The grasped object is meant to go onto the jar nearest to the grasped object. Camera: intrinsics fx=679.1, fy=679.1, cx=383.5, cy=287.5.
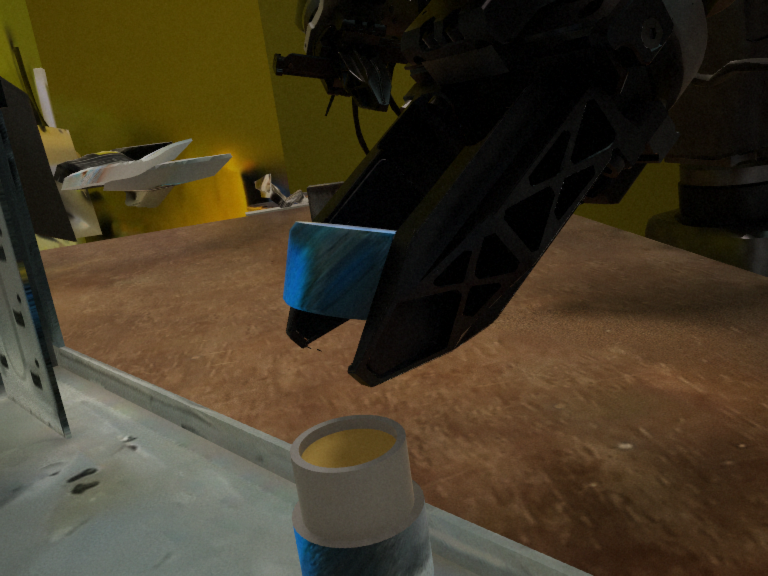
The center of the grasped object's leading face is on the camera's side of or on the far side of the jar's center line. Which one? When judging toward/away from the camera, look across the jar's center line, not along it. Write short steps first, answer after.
Bottom at (354, 308), jar at (347, 441)
Gap along the axis ≈ 28.9 mm
Pushed straight on, it lands at (371, 420)
Its miss has a component of 16.6 px away from the camera
Scale that way ≈ 1.92 px/mm
Offset = 16.6 / 1.92 = 8.6 mm
Answer: far side
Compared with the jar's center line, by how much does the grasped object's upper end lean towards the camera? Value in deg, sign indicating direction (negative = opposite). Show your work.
Bottom at (354, 308)
10 mm back along its center line: (358, 265)
If it were straight, that would be at (348, 266)
The difference has a component of 1.3 px away from the camera
At about 0.99 px/mm, that's 1.3 / 0.99 = 1.3 mm
Its upper end leans asin(1.3 / 10) = 7° that way, so its bottom points towards the camera
Answer: -7
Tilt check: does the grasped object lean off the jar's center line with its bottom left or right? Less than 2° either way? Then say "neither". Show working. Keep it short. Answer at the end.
Bottom at (354, 308)
10 mm back along its center line: (358, 265)
If it were straight, that would be at (348, 266)
The difference has a component of 10.7 px right
At about 4.34 px/mm, that's 10.7 / 4.34 = 2.5 mm
Its upper end leans asin(2.5 / 10) = 14° that way, so its bottom points left
Answer: left
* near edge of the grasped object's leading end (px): (360, 320)
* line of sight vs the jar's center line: 63°
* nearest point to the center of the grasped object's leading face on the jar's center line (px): (329, 323)
